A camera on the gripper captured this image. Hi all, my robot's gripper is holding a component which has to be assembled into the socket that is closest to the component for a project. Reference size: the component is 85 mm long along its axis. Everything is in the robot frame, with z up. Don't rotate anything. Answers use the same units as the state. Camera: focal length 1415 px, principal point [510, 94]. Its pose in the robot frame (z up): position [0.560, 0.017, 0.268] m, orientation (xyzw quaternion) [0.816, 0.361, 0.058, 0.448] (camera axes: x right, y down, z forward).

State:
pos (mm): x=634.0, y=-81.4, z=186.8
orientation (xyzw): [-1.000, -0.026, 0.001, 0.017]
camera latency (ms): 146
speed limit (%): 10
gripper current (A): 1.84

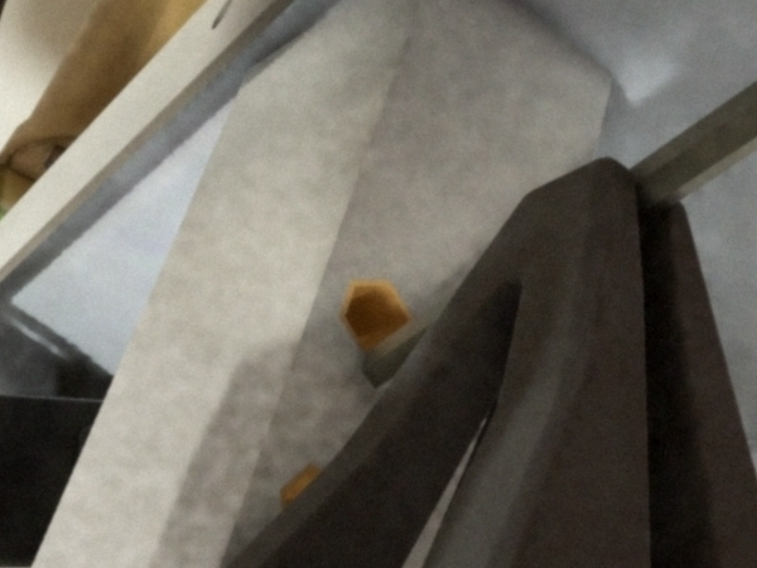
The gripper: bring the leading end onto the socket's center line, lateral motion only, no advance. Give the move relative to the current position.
x=-1.9, y=0.0, z=-6.5
